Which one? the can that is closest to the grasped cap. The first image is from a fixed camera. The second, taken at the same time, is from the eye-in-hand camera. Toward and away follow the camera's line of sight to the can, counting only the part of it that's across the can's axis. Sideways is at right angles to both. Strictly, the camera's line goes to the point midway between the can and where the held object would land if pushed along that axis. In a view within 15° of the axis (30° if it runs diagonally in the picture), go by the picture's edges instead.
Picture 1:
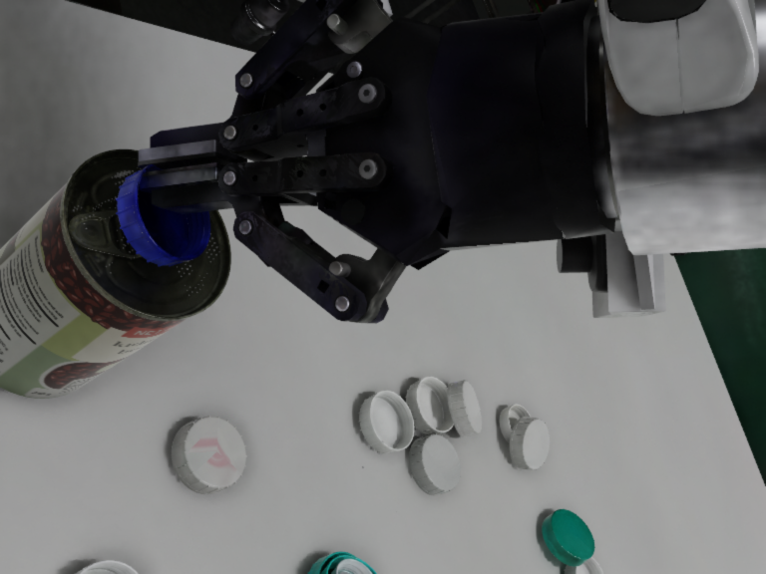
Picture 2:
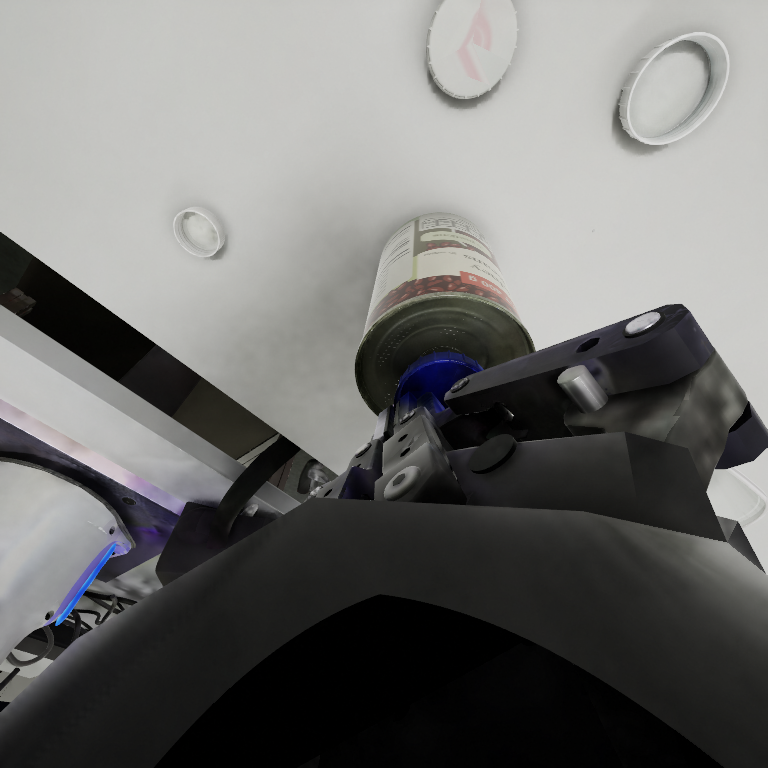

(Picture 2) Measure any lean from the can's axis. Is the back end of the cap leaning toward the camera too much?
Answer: Yes
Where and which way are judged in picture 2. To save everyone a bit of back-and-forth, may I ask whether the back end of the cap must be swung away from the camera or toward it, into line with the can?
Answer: Away
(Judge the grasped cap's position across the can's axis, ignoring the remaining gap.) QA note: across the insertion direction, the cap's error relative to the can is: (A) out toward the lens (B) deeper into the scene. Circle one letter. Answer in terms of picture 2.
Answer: B
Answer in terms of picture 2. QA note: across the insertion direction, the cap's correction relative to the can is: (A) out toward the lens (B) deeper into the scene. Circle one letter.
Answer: A
